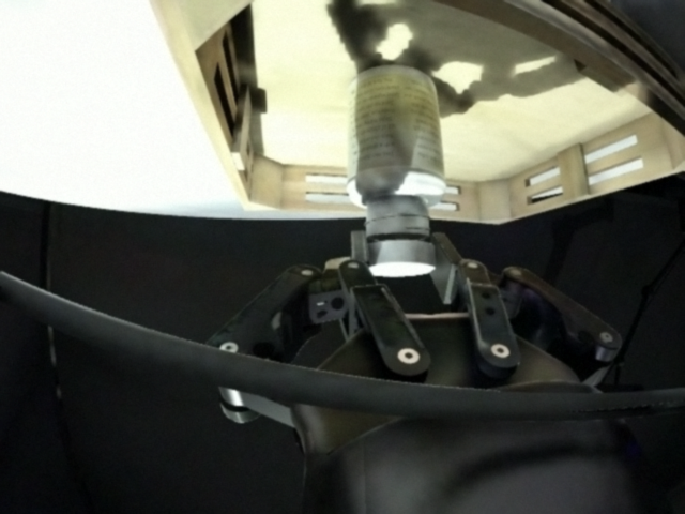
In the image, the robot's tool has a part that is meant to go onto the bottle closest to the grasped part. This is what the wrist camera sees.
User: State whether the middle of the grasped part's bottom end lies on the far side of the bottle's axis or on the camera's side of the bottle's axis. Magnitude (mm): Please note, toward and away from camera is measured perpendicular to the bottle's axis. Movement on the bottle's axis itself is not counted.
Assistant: Can't tell exactly from this view: somewhere between 17.0 mm to the camera's side and 1.0 mm to the far side. I'd look again from closer, or from another side.
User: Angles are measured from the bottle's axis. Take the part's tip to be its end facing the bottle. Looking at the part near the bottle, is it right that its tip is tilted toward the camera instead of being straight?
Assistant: No
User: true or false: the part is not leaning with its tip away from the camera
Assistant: false
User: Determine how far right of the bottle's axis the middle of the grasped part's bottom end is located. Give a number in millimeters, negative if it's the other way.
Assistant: -0.1
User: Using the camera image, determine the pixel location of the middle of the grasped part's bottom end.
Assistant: (397, 249)
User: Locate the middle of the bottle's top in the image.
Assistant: (397, 237)
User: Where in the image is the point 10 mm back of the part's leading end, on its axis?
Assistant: (398, 268)
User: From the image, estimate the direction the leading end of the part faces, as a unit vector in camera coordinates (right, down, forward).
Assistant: [0.01, -0.98, 0.22]
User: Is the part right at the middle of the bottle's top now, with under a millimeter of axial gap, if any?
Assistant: no
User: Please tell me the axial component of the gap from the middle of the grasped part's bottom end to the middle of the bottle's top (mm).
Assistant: 7.1 mm
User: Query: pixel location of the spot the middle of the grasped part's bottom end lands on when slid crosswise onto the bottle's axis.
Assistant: (398, 250)
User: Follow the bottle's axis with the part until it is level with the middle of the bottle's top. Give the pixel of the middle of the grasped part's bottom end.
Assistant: (397, 236)
